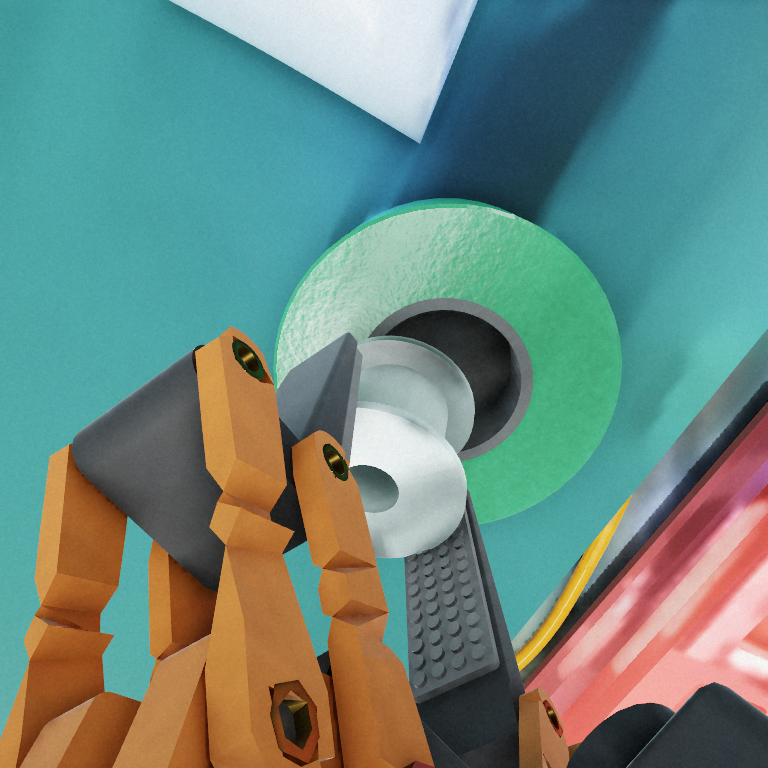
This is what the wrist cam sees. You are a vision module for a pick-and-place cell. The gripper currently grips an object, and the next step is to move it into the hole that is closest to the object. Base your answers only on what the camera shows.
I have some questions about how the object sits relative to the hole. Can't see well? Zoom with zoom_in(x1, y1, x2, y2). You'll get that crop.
zoom_in(220, 200, 670, 650)
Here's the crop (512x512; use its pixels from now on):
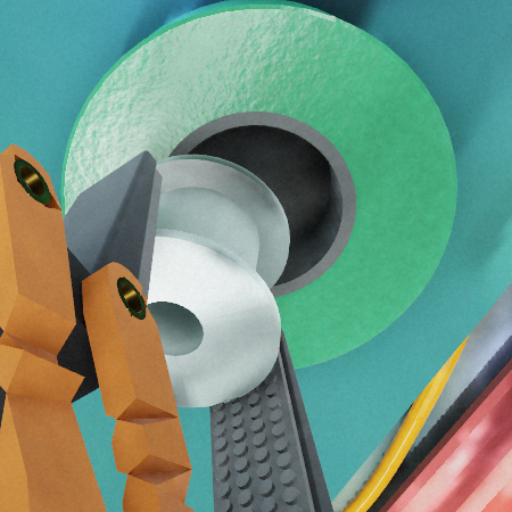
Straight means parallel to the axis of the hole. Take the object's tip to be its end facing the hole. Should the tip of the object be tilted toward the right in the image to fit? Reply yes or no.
no
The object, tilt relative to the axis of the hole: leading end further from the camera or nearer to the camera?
Nearer
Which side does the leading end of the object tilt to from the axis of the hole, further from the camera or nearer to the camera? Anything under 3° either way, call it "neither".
Nearer
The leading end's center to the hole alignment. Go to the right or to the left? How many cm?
Right, 1.49 cm
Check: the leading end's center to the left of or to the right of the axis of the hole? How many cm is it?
Left, 1.49 cm
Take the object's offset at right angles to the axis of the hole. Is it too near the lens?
No
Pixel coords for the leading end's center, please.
[200, 234]
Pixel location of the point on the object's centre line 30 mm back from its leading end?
[177, 302]
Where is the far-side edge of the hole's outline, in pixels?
[248, 288]
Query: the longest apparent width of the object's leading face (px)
177 px
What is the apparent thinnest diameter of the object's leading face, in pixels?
146 px
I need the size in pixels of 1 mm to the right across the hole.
3.4
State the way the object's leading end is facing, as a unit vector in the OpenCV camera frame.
[0.20, -0.50, 0.84]
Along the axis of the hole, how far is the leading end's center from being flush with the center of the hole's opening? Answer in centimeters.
0.98 cm
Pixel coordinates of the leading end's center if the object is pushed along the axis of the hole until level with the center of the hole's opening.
[202, 221]
